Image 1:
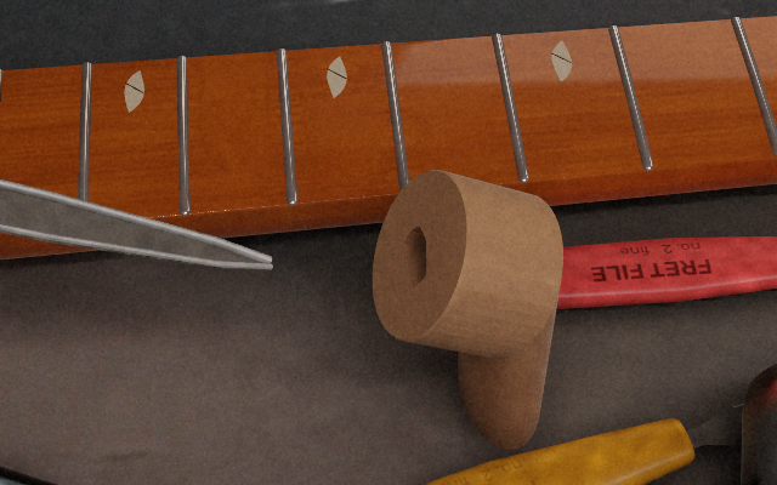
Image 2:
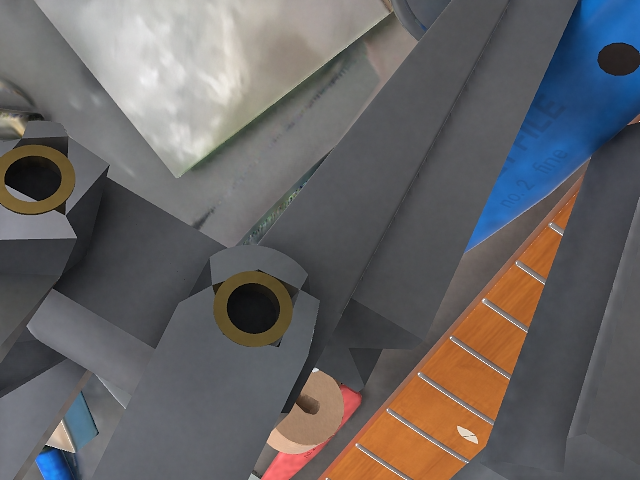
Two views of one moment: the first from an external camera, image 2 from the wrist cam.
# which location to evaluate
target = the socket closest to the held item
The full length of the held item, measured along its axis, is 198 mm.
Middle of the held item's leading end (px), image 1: (271, 263)
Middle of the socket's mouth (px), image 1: (417, 254)
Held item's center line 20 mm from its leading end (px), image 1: (172, 241)
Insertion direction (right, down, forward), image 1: [0.85, 0.20, 0.50]
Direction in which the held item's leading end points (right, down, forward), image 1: [0.81, 0.20, 0.56]
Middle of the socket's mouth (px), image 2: (306, 403)
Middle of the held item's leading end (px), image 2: (312, 370)
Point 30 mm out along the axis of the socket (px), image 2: (327, 386)
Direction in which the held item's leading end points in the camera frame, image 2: [-0.23, 0.41, 0.88]
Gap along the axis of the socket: 32.1 mm
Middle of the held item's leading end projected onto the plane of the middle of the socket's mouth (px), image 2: (291, 390)
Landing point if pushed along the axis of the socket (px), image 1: (419, 294)

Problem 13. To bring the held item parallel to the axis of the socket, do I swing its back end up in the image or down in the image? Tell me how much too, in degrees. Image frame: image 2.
2.1° up

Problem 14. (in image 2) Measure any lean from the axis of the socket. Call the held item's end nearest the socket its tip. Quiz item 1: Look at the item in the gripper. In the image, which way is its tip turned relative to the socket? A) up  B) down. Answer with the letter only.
A

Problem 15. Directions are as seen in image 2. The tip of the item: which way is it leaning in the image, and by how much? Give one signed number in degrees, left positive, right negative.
-3.6°

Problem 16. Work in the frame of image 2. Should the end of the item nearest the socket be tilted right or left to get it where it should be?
left

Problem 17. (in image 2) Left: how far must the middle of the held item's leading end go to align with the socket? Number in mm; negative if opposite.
-6.7

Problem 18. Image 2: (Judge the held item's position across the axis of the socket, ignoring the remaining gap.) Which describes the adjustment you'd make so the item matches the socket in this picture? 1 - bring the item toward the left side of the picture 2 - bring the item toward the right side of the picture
2

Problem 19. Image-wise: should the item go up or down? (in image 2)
Down

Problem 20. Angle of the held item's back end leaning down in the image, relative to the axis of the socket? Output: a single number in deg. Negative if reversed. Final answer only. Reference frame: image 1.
-0.5

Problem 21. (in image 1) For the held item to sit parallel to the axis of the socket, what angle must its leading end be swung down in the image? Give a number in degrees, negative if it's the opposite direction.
-0.5
